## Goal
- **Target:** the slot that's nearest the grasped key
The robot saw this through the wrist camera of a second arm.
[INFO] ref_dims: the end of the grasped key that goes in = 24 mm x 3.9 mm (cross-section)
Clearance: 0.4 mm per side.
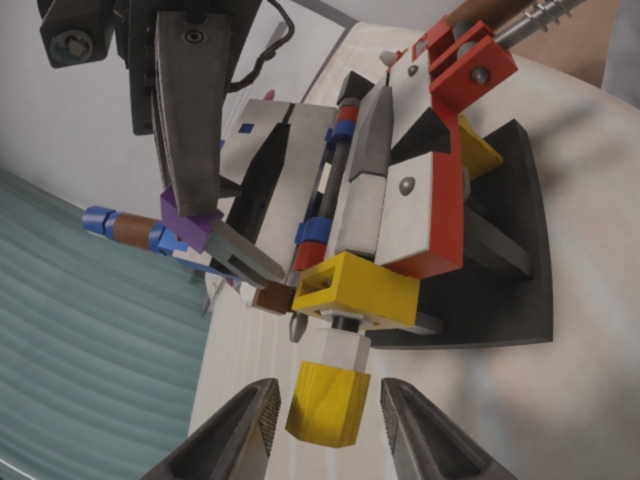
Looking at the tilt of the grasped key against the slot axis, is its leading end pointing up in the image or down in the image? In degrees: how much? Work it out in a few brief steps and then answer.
Leading end at (273, 283)
30 mm back along its center line: (198, 226)
If it were straight, that would be at (184, 248)
The difference has a component of 26.2 px up in the image
At about 3.24 px/mm, that's 26.2 / 3.24 = 8.1 mm
Its rear end leans asin(8.1 / 30) = 16° that way, so its leading end points down in the image
So: 16 degrees down
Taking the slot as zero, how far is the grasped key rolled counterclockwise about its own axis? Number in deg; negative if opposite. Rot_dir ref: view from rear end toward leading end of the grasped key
0
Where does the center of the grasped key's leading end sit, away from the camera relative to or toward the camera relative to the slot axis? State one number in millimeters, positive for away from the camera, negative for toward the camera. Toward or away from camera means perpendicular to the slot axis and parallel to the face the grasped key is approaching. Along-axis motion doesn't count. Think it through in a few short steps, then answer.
Leading end at (273, 283), slot at (314, 283)
Gap along the axis ≈ 11.8 mm
Pushed straight in, it lands at (305, 294)
Its miss has a component of 4.6 px away from the camera
Scale that way ≈ 1.09 px/mm
Offset = 4.6 / 1.09 = 4.2 mm
So: 4.2
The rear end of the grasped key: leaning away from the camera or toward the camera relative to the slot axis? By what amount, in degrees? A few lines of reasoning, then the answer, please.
If it were straight, the grasped key would be seen about 76° from end-on
It's seen about 80° from end-on
Its rear end leans 80 - 76 = 4° away from the camera, so its leading end points toward the camera
So: 4 degrees away
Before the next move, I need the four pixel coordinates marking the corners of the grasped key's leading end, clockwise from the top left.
(265, 284), (287, 273), (283, 281), (261, 290)
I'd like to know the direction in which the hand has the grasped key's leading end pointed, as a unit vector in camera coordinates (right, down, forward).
[0.77, 0.60, 0.21]
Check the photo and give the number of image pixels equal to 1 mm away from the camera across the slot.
1.1
